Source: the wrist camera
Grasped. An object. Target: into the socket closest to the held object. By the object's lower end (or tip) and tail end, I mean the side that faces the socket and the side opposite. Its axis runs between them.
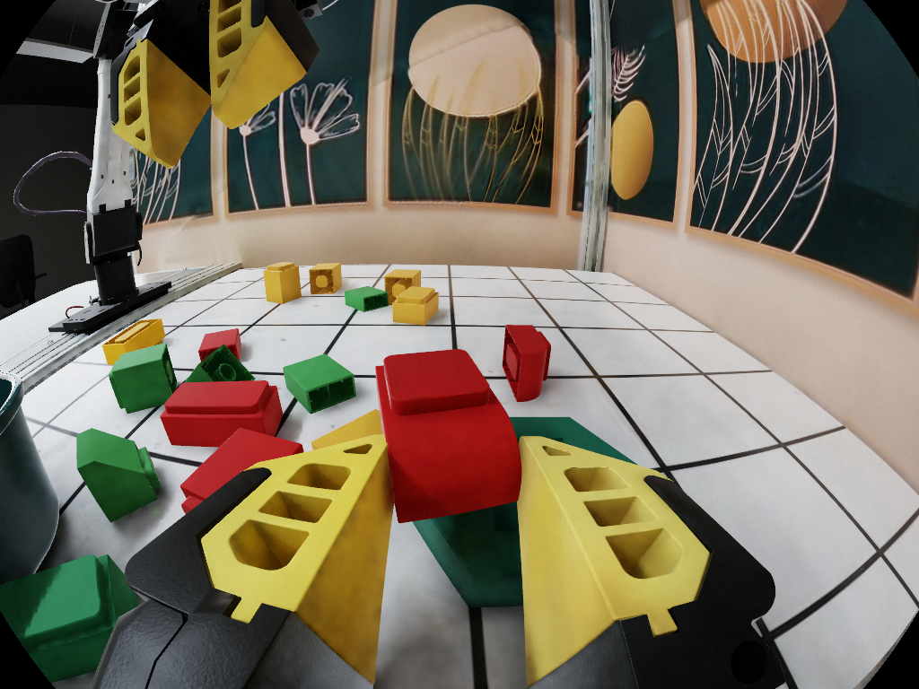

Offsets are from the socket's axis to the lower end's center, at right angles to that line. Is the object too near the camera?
Yes

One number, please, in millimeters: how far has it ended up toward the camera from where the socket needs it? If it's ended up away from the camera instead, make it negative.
+17 mm

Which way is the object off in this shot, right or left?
It's off to the left.

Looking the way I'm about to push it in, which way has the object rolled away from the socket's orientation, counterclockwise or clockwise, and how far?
Counterclockwise, 16°.

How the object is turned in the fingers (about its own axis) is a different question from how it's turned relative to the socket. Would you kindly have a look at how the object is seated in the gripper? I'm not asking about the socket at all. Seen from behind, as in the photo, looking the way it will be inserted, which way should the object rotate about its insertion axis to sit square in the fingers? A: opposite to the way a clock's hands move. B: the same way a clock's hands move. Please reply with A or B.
B

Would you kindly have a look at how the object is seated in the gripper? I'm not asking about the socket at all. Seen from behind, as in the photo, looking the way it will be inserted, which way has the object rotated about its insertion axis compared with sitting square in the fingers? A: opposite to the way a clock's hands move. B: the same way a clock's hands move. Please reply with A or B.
A
